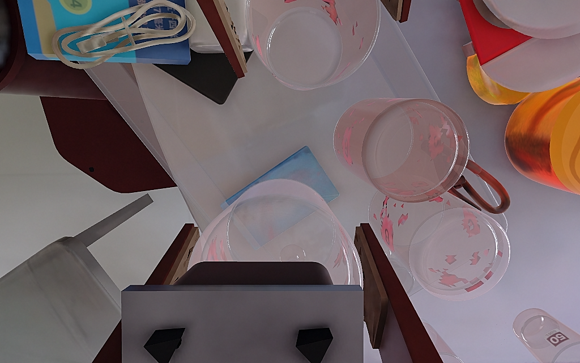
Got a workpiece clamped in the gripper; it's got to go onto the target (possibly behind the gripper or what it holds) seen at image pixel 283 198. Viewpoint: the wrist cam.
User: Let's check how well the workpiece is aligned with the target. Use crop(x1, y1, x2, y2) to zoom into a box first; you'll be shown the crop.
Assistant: crop(130, 123, 370, 363)
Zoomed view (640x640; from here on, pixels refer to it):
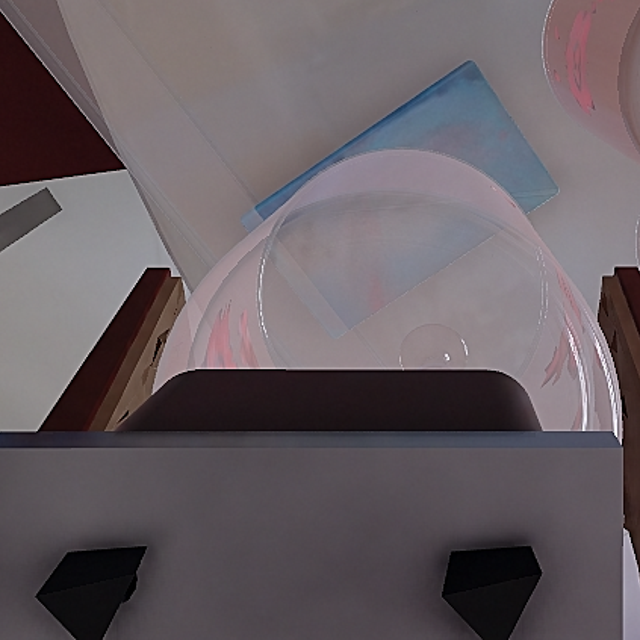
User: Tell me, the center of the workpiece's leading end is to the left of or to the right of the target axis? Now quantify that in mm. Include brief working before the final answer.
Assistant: Leading end at (402, 293), target at (408, 199)
Gap along the axis ≈ 78.1 mm
Pushed straight on, it lands at (405, 201)
Its miss has a component of 2.8 px left
Scale that way ≈ 3.09 px/mm
Offset = 2.8 / 3.09 = 0.9 mm
So: left, 0.9 mm
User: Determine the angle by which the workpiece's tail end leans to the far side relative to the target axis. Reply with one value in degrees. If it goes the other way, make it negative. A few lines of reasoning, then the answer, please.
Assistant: If it were straight, the workpiece would be seen about 22° from end-on
It's seen about 11° from end-on
Its tail end leans 22 - 11 = 11° to the near side, so its leading end points to the far side
So: -11
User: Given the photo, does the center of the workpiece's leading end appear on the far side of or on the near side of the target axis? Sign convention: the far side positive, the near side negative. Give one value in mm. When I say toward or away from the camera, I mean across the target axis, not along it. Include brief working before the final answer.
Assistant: Leading end at (402, 293), target at (408, 199)
Gap along the axis ≈ 78.1 mm
Pushed straight on, it lands at (405, 201)
Its miss has a component of 1.2 px to the far side
Scale that way ≈ 2.97 px/mm
Offset = 1.2 / 2.97 = 0.4 mm
So: 0.4
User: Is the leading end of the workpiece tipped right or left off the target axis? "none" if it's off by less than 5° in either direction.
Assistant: none
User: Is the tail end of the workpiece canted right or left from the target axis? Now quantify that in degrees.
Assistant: left, 1°
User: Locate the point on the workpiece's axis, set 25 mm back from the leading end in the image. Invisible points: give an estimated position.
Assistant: (399, 317)
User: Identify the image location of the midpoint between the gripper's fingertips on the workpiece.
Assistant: (393, 332)
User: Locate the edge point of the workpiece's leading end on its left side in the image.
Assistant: (255, 289)
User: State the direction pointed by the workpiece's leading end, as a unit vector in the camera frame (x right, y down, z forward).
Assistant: [-0.01, -0.02, 1.00]
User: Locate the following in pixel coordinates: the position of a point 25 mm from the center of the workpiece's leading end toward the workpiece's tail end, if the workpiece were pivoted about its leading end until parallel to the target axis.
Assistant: (400, 341)
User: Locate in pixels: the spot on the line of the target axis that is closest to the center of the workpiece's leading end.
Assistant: (406, 292)
